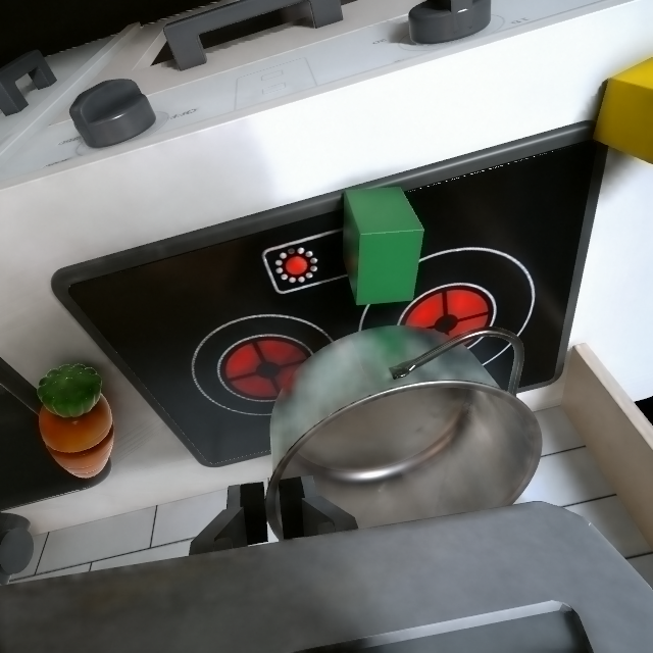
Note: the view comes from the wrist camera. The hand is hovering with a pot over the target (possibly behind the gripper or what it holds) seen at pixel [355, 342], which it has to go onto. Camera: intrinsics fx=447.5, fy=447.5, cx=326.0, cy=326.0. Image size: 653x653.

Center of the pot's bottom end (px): (375, 404)
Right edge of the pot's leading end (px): (464, 377)
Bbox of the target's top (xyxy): [62, 136, 599, 465]
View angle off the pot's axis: 47°
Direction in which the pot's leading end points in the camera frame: [-0.18, -0.55, 0.81]
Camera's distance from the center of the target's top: 27.1 cm
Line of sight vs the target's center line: 46°
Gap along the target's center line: 49.3 mm
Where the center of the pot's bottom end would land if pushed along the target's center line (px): (358, 339)
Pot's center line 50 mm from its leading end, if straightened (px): (399, 495)
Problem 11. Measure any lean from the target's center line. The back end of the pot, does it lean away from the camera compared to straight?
No
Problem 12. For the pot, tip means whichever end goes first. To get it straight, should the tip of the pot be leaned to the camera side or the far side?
Lean it 7° to the camera side.
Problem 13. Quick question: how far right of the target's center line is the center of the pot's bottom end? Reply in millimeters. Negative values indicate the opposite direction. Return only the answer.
2.2
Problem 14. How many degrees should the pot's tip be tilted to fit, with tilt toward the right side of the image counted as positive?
5°
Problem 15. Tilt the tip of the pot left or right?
Right
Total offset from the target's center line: 3.0 mm
